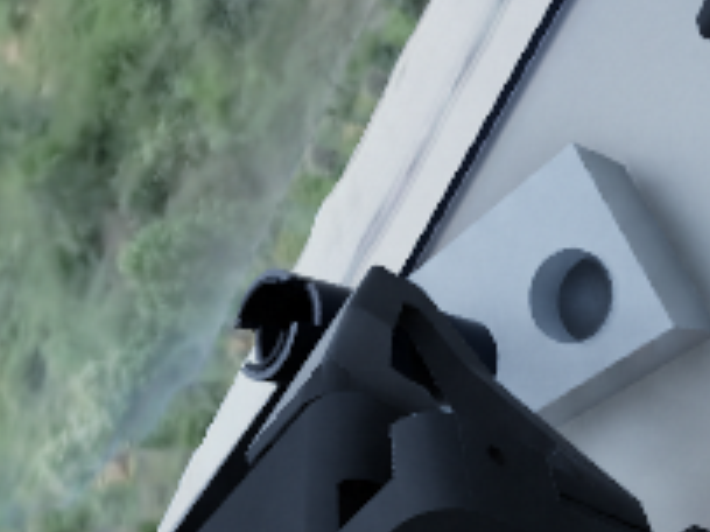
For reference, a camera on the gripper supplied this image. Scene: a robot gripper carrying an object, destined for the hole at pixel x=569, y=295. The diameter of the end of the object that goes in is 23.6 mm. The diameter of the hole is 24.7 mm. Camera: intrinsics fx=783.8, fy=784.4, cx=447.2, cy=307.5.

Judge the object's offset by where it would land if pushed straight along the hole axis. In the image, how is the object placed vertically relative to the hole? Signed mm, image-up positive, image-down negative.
-20 mm
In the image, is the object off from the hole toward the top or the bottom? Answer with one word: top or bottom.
bottom
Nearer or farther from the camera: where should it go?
nearer
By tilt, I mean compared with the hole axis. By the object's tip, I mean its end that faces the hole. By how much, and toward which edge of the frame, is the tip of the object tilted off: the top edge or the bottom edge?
6.7° toward the bottom edge
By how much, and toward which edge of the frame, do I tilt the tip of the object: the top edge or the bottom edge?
6.7° toward the top edge
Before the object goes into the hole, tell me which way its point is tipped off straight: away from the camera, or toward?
Toward
